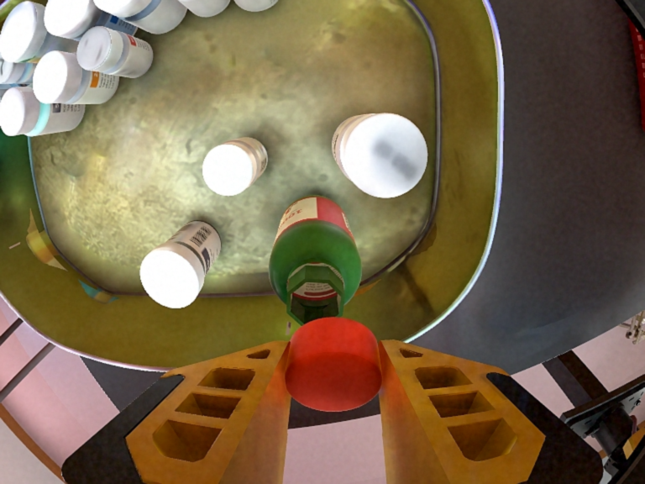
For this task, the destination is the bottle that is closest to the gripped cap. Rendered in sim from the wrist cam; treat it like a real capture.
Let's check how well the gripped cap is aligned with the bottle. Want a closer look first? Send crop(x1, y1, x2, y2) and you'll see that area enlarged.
crop(220, 230, 400, 410)
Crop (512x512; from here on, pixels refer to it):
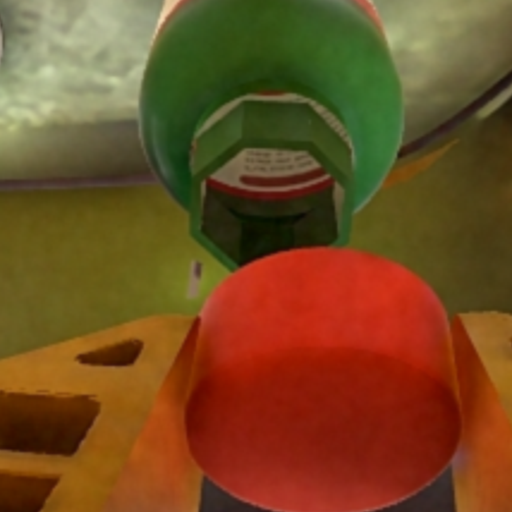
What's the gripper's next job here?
Tilt the gripped cap's tail end 4 degrees right and 5 degrees to the near side, pivoting on its leading end. Shift the gripped cap 0.5 cm left and 0.3 cm to the near side. Then push it straight on.
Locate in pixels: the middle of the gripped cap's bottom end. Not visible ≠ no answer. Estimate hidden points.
[322, 340]
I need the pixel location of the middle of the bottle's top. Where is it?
[270, 212]
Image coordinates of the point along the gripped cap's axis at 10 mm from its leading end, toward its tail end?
[322, 409]
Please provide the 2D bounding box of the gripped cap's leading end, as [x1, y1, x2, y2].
[197, 244, 448, 419]
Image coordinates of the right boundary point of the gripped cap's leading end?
[449, 336]
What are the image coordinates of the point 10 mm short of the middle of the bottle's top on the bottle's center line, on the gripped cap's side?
[271, 257]
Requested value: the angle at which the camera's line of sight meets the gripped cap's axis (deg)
45
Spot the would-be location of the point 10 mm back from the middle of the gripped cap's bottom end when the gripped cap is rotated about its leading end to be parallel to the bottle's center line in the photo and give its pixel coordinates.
[328, 403]
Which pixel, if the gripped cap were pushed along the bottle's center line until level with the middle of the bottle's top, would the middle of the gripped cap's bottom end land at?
[312, 230]
